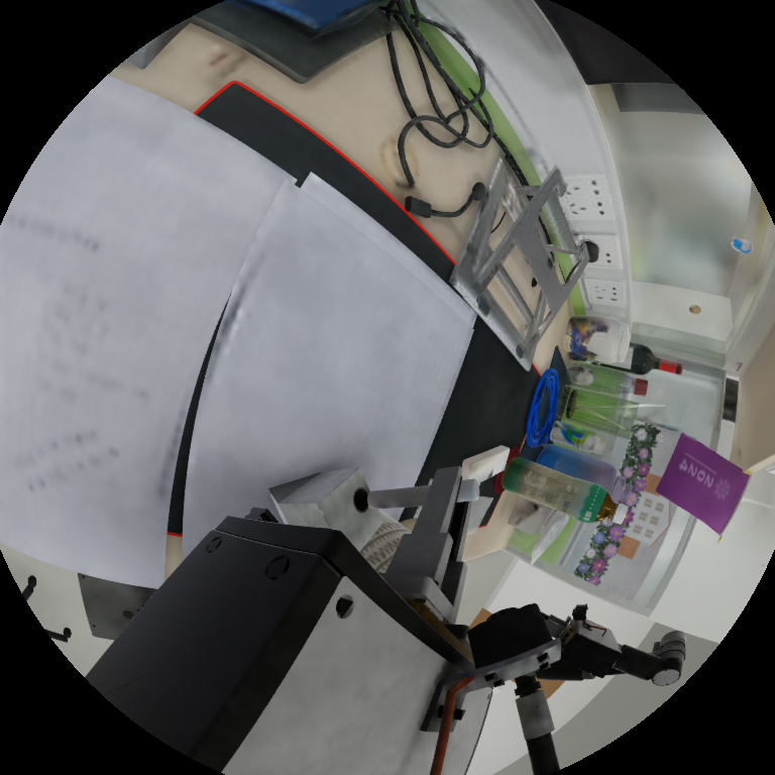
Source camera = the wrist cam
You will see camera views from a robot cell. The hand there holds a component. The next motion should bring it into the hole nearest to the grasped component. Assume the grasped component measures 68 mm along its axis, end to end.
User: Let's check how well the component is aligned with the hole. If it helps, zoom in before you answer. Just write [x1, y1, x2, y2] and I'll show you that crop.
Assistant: [310, 450, 420, 560]
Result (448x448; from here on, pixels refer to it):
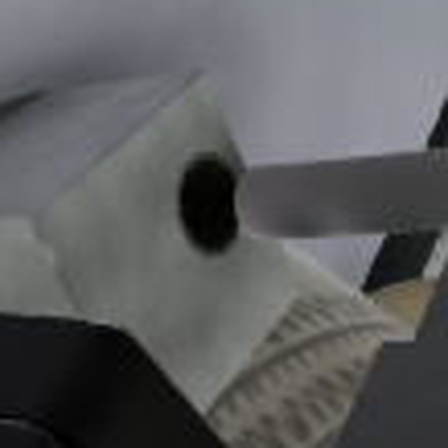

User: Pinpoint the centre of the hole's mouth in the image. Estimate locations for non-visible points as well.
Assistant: (211, 204)

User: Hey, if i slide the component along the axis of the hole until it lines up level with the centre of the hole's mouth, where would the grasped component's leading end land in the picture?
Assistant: (226, 205)

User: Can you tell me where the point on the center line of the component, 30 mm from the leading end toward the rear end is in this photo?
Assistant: (426, 190)

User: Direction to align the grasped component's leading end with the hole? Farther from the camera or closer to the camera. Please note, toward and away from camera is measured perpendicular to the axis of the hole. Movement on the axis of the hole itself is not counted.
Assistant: closer

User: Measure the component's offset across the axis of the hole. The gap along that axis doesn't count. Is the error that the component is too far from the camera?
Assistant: Yes

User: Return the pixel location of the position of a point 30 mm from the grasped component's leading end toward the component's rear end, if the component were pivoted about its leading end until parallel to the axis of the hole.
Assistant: (423, 188)

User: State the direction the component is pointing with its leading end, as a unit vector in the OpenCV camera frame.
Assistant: [-0.84, 0.26, 0.47]

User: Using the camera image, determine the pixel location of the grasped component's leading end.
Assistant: (253, 203)

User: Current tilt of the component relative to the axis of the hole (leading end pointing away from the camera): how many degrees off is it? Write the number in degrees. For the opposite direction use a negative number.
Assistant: -1
